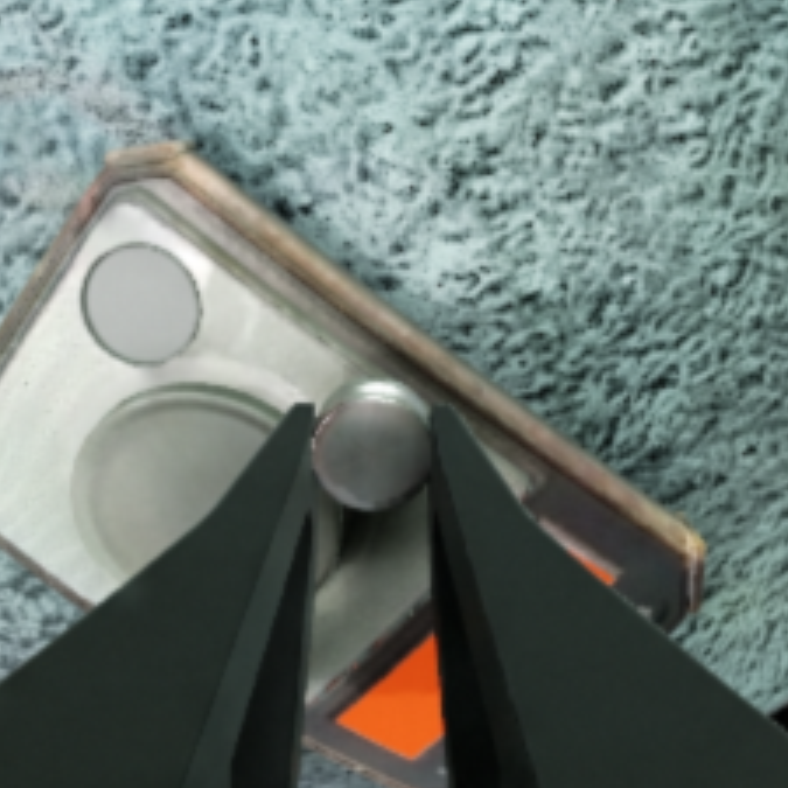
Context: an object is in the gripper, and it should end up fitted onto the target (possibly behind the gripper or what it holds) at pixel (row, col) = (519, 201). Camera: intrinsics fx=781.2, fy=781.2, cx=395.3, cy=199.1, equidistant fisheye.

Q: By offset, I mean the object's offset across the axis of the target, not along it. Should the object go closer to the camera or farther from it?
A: Farther
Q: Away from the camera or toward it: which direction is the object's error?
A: Toward the camera.
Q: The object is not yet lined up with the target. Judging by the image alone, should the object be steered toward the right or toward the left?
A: Toward the left
